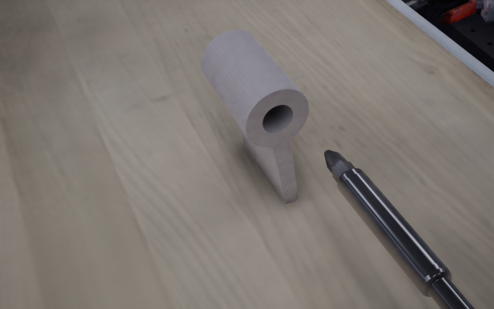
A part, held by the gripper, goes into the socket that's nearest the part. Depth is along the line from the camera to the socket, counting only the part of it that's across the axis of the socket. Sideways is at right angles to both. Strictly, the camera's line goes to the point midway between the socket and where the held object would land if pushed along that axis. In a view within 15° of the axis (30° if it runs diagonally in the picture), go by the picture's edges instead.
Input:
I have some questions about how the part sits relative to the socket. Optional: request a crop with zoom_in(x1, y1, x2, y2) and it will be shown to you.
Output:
zoom_in(240, 50, 400, 210)
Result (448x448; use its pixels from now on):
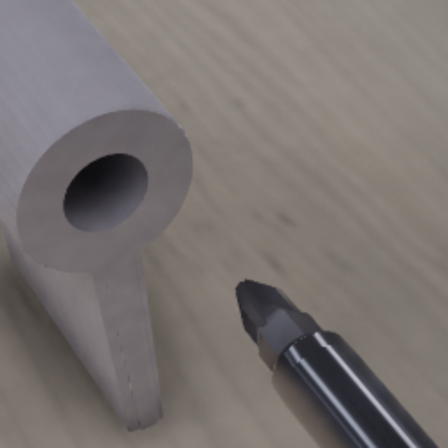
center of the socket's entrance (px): (106, 193)
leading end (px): (243, 286)
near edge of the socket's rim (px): (84, 167)
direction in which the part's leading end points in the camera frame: [-0.41, -0.59, 0.70]
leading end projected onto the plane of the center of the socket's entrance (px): (141, 160)
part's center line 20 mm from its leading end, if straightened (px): (329, 391)
